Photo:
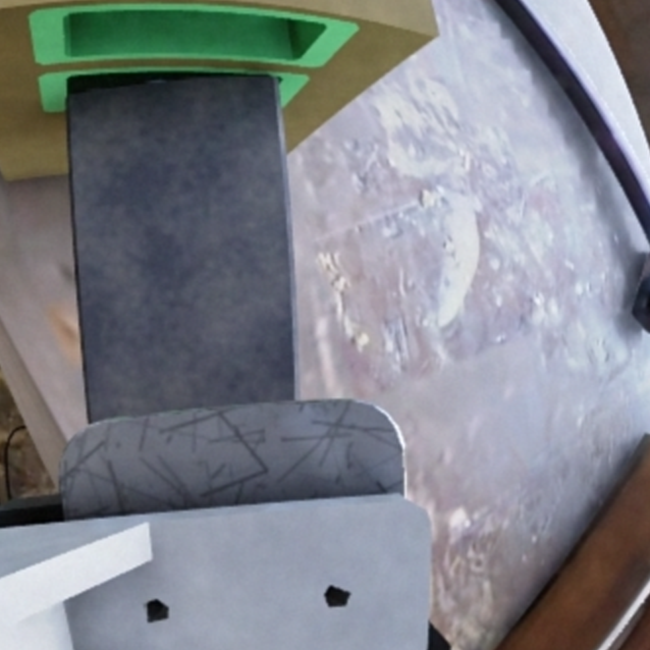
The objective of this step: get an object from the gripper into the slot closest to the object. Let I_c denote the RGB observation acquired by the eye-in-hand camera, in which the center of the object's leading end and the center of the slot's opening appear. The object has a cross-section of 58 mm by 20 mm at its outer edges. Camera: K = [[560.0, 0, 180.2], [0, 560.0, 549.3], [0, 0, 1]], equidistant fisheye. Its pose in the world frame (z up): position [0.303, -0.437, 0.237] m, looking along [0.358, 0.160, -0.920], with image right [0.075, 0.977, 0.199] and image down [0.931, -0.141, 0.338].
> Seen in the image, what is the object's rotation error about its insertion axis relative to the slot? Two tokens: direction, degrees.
anticlockwise 14
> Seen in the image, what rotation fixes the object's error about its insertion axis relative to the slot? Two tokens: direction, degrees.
clockwise 14
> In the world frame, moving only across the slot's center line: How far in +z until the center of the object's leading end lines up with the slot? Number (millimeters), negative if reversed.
0.2
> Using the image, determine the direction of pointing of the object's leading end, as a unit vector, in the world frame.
[-1.00, 0.01, 0.00]
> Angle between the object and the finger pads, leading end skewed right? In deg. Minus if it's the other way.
3
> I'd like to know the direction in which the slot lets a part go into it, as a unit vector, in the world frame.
[-1.00, 0.00, 0.00]
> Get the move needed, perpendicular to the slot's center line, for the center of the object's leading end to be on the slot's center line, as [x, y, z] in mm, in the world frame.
[0.0, 0.1, 0.2]
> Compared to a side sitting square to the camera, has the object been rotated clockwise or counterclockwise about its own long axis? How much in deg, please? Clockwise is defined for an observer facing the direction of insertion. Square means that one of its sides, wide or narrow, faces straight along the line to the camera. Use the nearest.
4° counterclockwise
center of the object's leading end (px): (172, 91)
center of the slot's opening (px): (172, 87)
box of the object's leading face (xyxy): [63, 71, 278, 115]
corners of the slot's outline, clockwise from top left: (65, 76), (285, 76), (262, 104), (67, 107)
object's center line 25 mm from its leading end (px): (178, 166)
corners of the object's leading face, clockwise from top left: (63, 91), (278, 71), (272, 99), (81, 115)
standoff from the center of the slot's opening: 1.2 mm
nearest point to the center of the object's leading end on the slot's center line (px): (173, 90)
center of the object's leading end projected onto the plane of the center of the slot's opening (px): (172, 87)
